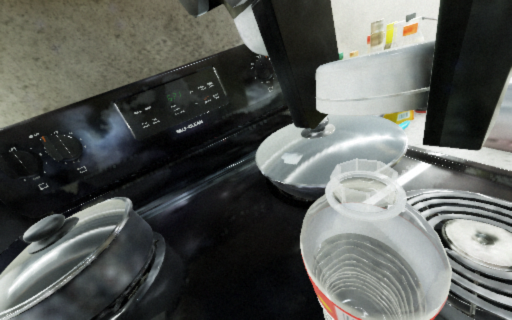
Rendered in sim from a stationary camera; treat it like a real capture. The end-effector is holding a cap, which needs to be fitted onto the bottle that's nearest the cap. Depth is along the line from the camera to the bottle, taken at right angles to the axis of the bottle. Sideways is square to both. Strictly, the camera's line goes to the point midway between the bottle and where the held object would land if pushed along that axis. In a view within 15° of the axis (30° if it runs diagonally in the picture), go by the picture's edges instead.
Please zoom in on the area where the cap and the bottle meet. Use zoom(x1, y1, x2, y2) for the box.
zoom(242, 10, 512, 280)
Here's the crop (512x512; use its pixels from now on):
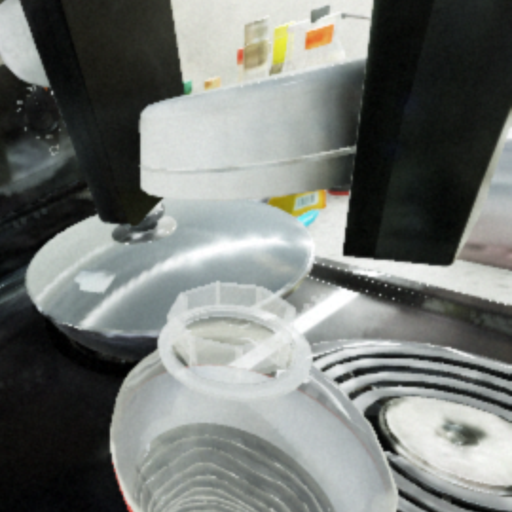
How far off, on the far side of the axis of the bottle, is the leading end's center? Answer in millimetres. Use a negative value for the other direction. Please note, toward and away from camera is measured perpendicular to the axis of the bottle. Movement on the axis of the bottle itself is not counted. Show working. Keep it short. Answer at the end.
Leading end at (247, 174), bottle at (227, 311)
Gap along the axis ≈ 31.5 mm
Pushed straight on, it lands at (242, 337)
Its miss has a component of 24.6 px towards the camera
Scale that way ≈ 3.3 px/mm
Offset = 24.6 / 3.3 = 7.5 mm
Answer: -7.5
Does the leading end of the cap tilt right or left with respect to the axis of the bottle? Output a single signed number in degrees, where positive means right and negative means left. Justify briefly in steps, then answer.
Leading end at (247, 174)
10 mm back along its center line: (253, 94)
If it were straight, that would be at (249, 96)
The difference has a component of 4.4 px right
At about 9.88 px/mm, that's 4.4 / 9.88 = 0.4 mm
Its top leans asin(0.4 / 10) = 2° that way, so its leading end points left
Answer: -2
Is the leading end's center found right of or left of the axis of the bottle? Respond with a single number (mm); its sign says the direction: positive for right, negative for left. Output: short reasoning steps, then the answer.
Leading end at (247, 174), bottle at (227, 311)
Gap along the axis ≈ 31.5 mm
Pushed straight on, it lands at (242, 337)
Its miss has a component of 15.2 px right
Scale that way ≈ 5.98 px/mm
Offset = 15.2 / 5.98 = 2.5 mm
Answer: 2.5
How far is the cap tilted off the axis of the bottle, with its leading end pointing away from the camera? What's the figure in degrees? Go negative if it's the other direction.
-8
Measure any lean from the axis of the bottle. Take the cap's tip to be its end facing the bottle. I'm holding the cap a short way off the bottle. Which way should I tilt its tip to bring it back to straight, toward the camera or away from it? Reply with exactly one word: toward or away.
away
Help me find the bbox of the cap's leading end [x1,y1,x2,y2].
[141, 151, 397, 201]
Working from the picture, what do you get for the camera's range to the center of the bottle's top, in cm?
8.0 cm
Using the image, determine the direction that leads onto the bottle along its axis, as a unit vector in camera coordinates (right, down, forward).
[0.31, 0.82, 0.49]
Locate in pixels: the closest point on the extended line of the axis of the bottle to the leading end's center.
(227, 161)
